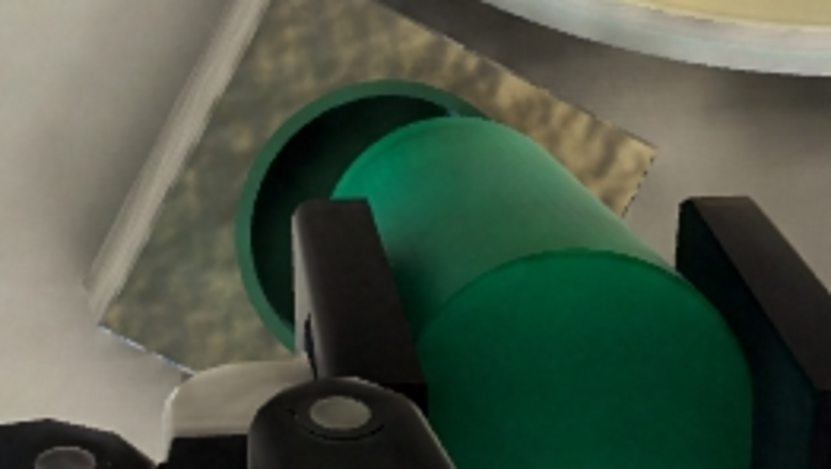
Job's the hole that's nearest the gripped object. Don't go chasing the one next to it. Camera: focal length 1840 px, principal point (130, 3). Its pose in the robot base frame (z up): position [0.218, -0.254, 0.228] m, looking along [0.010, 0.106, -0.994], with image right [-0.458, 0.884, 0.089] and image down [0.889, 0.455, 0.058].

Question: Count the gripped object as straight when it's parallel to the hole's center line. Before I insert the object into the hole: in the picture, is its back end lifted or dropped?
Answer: Dropped

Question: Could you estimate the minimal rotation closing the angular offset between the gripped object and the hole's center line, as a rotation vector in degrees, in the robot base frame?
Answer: [-3, -6, 0]

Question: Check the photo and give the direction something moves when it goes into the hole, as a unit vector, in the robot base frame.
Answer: [0.00, 0.00, -1.00]

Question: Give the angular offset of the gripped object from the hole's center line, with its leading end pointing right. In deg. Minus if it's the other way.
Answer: 6

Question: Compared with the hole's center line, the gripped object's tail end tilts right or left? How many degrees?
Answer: 6 deg left

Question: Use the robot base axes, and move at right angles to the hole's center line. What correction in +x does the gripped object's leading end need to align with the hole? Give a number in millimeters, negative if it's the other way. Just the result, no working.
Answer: 2.3

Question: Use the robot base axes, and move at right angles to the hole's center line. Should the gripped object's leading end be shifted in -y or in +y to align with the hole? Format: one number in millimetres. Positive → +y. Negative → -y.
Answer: -5.7

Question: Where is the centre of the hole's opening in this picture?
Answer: (387, 232)

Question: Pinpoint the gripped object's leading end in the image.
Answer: (452, 245)

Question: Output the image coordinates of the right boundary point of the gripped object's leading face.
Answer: (585, 246)

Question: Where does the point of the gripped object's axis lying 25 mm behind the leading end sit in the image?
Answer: (495, 309)

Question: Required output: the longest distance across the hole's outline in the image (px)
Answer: 276

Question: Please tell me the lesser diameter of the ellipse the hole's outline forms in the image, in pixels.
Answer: 267

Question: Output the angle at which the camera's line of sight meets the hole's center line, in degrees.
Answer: 17

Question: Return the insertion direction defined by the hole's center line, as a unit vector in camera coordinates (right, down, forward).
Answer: [-0.09, -0.06, 0.99]

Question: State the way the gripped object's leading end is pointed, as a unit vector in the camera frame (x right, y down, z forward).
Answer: [0.01, -0.12, 0.99]

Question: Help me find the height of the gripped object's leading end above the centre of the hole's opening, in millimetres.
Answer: 5.3

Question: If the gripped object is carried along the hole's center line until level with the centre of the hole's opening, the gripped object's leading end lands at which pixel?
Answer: (440, 236)
